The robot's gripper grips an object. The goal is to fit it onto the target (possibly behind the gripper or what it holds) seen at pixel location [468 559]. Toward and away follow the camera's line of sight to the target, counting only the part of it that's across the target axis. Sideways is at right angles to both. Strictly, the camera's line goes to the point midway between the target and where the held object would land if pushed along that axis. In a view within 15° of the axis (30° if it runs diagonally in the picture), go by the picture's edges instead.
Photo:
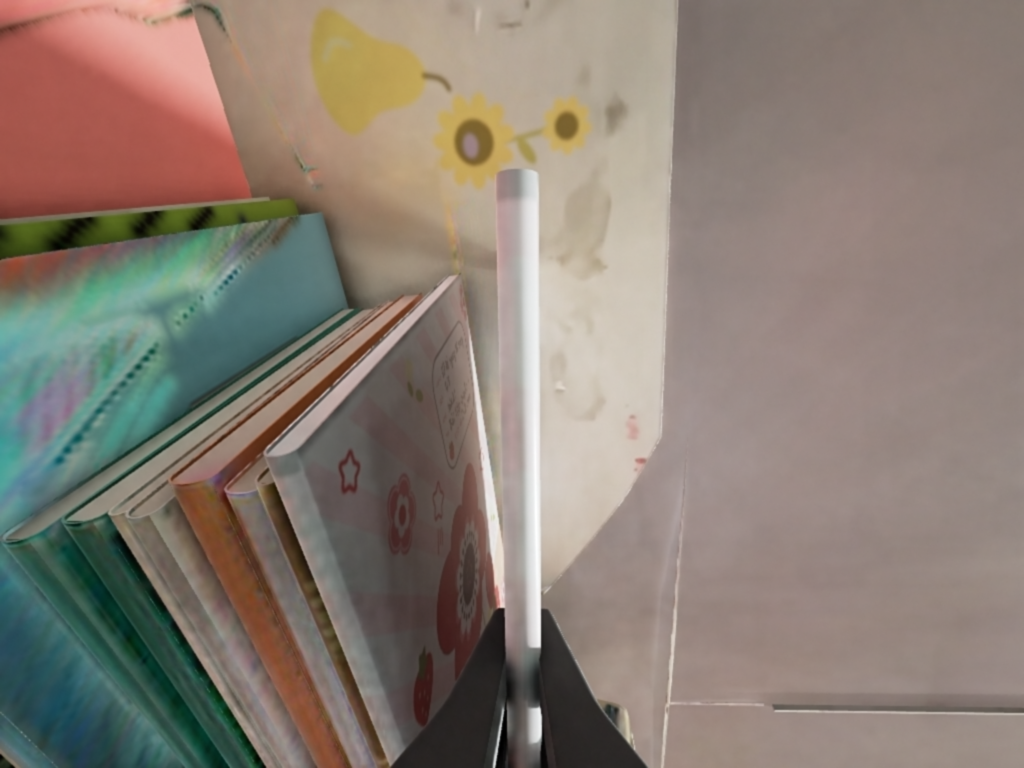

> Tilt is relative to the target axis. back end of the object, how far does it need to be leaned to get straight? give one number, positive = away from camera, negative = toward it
-5°

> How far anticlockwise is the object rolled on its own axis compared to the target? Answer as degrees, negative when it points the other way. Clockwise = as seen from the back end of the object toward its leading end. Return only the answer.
-15

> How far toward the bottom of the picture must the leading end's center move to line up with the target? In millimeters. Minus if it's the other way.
1.9

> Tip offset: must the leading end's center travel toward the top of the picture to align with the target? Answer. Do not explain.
No

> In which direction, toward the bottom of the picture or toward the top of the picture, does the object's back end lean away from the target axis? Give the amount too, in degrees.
Down, 1°

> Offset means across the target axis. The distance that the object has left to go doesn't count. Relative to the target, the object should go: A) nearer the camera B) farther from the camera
B
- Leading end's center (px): (515, 553)
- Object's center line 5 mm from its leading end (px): (529, 553)
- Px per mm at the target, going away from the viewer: 0.5
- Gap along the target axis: 23.6 mm
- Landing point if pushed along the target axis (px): (451, 554)
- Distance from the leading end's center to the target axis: 29.2 mm
